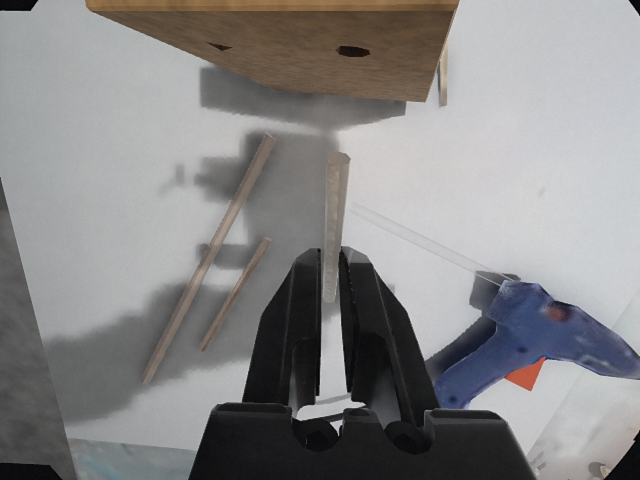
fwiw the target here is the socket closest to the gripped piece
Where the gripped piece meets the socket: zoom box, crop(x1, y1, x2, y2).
crop(180, 0, 520, 340)
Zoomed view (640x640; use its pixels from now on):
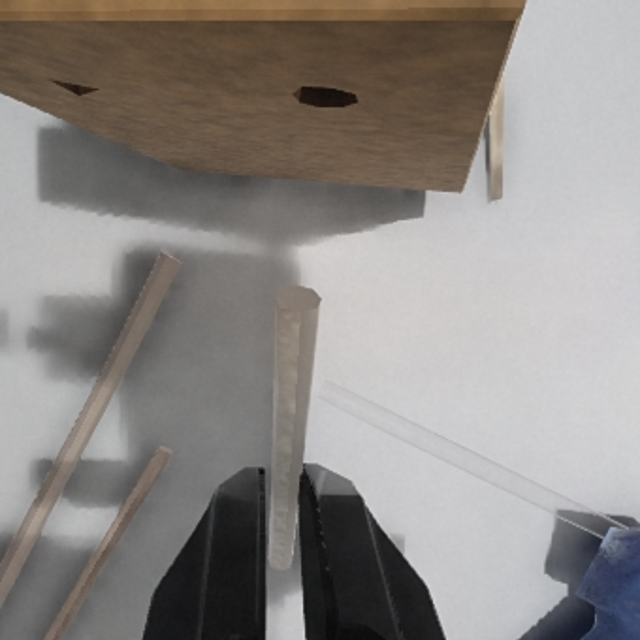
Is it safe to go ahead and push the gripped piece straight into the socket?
Not yet. Tilt the gripped piece's tail end 3° to the left and 29° toward the viewer, pivoting on its leading end. Move the gripped piece 2 mm toward the viewer. Then guide it straight in.
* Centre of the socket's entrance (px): (324, 98)
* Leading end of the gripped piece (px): (298, 298)
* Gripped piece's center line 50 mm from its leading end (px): (284, 496)
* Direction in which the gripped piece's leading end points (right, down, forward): [0.01, -0.64, -0.77]
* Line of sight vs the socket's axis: 75°
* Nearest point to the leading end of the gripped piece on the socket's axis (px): (297, 298)
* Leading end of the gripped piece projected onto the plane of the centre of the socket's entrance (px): (324, 102)
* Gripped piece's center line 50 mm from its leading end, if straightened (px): (259, 585)
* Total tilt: 30°
